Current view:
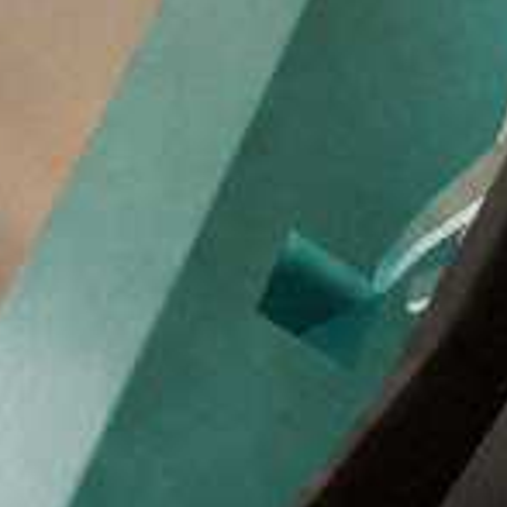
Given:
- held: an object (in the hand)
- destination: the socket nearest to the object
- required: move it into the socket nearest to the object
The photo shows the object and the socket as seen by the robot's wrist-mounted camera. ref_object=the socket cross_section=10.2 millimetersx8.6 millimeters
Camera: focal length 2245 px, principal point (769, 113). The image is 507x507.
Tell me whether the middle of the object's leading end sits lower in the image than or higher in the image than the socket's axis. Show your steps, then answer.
Leading end at (396, 288), socket at (321, 300)
Gap along the axis ≈ 10.1 mm
Pushed straight in, it lands at (331, 322)
Its miss has a component of 23.5 px down in the image
Scale that way ≈ 11.72 px/mm
Offset = 23.5 / 11.72 = 2.0 mm
Answer: lower
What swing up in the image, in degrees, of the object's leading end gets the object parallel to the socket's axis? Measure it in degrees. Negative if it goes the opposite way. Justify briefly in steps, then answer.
Leading end at (396, 288)
10 mm back along its center line: (465, 238)
If it were straight, that would be at (466, 251)
The difference has a component of 12.0 px up in the image
At about 12.59 px/mm, that's 12.0 / 12.59 = 1.0 mm
Its rear end leans asin(1.0 / 10) = 6° that way, so its leading end points down in the image
Answer: +6
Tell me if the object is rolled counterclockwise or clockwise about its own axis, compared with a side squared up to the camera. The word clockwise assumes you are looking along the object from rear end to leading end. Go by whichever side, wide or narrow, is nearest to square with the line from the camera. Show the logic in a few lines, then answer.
Across its leading end, its midline runs from (373, 275) to (420, 300)
Square to the camera, that would run from (380, 264) to (413, 311)
So it's rolled about 32° counterclockwise
Answer: counterclockwise
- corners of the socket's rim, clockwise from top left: (291, 229), (385, 290), (352, 372), (255, 311)
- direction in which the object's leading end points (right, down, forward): [-0.65, 0.44, 0.62]
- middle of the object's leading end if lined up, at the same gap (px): (387, 265)
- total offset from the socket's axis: 2.0 mm
